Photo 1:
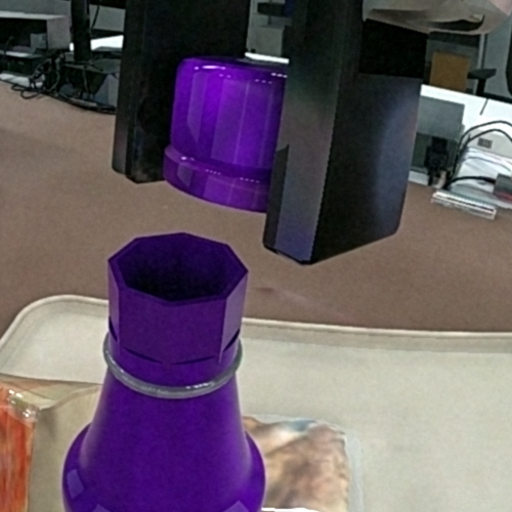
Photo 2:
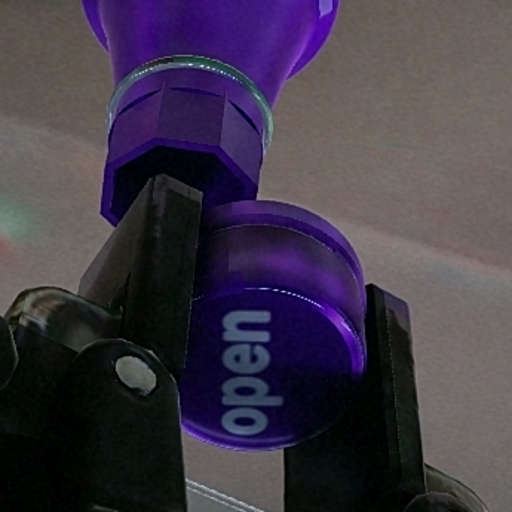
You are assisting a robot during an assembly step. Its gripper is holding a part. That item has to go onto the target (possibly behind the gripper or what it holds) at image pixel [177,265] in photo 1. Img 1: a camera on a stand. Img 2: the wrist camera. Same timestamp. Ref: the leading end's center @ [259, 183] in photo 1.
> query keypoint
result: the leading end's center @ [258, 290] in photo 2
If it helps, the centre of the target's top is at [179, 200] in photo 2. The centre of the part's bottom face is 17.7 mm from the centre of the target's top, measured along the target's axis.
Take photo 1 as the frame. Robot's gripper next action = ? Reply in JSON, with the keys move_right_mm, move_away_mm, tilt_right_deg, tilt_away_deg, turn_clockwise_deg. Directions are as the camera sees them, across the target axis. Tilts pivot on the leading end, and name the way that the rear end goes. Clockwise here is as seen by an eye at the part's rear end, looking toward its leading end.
{"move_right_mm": -12.0, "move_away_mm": 3.5, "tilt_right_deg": -3, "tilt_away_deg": -8, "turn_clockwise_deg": 0}
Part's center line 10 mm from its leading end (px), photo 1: [269, 117]
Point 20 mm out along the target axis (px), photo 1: [182, 155]
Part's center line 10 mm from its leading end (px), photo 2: [256, 336]
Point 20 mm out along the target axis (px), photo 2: [164, 297]
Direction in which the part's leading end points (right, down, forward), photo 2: [-0.04, -0.46, 0.89]
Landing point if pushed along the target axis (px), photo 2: [263, 206]
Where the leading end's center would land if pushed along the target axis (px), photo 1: [248, 282]
